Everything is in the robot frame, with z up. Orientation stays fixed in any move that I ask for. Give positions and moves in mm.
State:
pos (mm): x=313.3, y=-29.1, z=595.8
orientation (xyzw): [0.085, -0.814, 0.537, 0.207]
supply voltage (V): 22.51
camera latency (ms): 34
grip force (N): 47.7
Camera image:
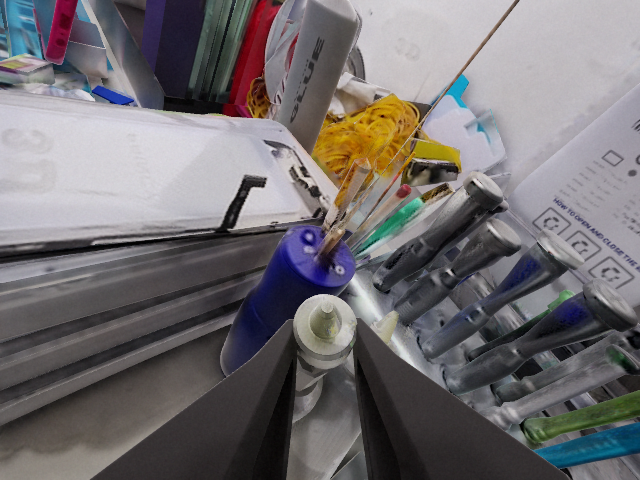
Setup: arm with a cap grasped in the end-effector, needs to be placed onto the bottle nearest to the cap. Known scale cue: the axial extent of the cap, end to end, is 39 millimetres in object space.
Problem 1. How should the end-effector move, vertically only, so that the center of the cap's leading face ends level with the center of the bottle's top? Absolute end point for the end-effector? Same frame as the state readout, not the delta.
x=313.3, y=-29.1, z=579.8
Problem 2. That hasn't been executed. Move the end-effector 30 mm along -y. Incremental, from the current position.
x=0.0, y=-30.0, z=0.0
